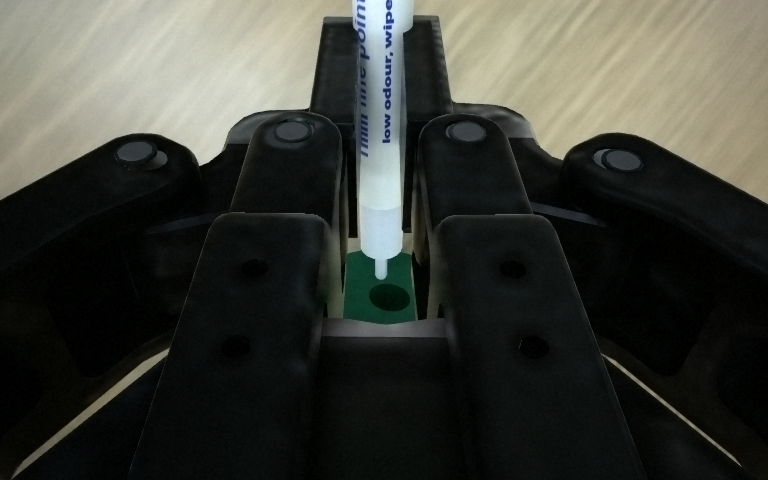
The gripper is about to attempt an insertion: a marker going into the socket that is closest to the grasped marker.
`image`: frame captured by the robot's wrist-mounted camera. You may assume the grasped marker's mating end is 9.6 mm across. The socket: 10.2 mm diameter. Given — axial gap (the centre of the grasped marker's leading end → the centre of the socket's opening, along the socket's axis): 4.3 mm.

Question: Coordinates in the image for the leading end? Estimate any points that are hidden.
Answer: (381, 278)
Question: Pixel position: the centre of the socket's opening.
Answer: (389, 297)
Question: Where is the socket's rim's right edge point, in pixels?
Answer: (410, 300)
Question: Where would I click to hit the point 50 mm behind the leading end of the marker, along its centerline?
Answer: (382, 90)
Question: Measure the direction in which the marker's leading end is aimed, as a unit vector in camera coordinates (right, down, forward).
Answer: [-0.01, 0.76, 0.65]
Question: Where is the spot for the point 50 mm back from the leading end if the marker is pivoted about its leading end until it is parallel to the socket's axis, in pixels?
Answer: (414, 83)
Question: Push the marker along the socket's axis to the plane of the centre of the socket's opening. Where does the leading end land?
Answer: (378, 291)
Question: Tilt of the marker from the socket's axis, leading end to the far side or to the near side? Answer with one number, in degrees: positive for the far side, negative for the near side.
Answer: 5.6
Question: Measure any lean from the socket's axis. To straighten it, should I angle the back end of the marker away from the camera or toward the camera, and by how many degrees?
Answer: Away from the camera, 5.6 degrees
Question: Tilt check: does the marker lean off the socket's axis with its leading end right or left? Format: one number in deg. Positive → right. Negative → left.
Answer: 6.6
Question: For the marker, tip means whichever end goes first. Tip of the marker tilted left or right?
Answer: Right
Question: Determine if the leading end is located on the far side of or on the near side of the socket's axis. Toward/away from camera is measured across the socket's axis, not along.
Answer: Far side
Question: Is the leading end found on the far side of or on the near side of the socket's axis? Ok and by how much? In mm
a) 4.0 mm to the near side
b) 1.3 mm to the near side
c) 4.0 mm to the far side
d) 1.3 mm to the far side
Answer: d
